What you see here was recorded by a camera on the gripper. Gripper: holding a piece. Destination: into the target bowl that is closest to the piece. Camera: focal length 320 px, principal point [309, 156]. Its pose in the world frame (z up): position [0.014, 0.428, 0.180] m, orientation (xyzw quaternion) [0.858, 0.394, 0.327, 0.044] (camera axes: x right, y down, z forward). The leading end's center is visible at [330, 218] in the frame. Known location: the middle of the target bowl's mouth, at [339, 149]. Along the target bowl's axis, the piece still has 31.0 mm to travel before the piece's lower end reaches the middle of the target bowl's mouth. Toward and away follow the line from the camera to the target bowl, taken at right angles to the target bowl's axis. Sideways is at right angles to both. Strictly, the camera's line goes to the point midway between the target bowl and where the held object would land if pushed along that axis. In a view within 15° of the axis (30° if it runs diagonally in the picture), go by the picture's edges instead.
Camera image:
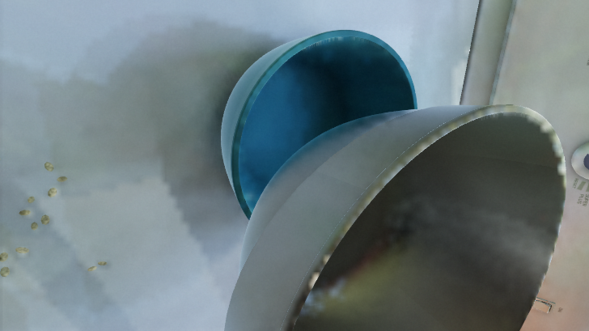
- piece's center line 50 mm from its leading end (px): [425, 290]

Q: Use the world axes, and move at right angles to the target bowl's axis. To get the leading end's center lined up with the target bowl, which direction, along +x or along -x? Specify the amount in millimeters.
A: +x, 2.8 mm
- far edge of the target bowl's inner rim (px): [391, 189]

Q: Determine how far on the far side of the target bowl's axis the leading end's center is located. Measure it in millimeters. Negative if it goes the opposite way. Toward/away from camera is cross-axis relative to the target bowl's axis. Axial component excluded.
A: -11.1

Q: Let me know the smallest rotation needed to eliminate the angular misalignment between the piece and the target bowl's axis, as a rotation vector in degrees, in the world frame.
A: [2, 3, 0]
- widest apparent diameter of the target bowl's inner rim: 215 px
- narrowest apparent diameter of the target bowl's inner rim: 162 px
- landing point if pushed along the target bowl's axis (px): [294, 188]

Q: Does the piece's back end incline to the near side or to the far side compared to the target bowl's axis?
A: near side

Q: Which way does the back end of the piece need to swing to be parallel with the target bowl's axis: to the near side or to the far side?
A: far side

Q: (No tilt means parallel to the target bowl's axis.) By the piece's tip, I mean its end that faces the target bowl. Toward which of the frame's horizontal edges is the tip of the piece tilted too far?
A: Toward the bottom edge

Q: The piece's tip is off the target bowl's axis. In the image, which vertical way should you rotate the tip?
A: Up

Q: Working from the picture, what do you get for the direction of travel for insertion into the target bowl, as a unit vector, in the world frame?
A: [0.00, 0.00, -1.00]
